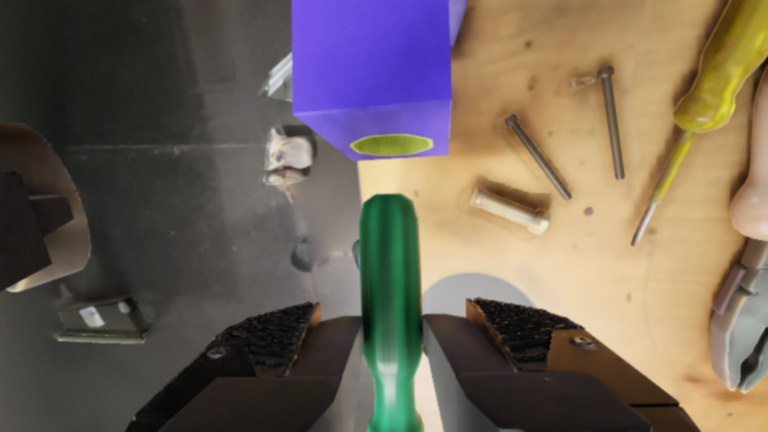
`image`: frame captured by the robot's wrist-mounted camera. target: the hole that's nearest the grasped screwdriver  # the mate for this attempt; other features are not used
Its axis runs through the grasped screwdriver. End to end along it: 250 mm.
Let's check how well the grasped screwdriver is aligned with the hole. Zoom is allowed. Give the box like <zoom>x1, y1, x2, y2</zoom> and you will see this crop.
<zoom>250, 90, 580, 420</zoom>
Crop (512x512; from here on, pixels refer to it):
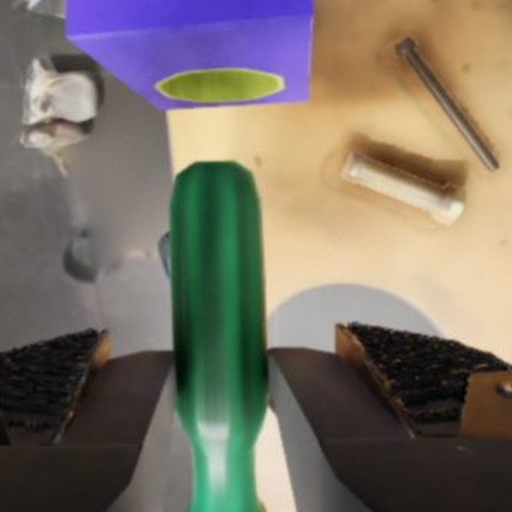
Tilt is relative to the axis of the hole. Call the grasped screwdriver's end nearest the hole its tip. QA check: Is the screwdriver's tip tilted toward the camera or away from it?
The tip is tilted 7.7° toward the camera.
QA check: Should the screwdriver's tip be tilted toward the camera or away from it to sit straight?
The tip should be tilted 7.7° away from the camera.
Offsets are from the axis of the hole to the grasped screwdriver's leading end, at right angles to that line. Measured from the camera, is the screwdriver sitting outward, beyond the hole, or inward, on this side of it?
Outward
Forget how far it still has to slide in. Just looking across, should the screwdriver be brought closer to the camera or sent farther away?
closer
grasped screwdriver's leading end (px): (214, 161)
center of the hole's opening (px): (220, 87)
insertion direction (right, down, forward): [-0.02, -1.00, 0.05]
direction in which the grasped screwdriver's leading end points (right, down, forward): [-0.03, -1.00, -0.08]
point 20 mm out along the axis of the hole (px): (222, 172)
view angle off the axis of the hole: 75.4 degrees
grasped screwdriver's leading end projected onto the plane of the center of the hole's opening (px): (212, 95)
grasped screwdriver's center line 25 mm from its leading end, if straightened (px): (216, 263)
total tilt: 7.7 degrees
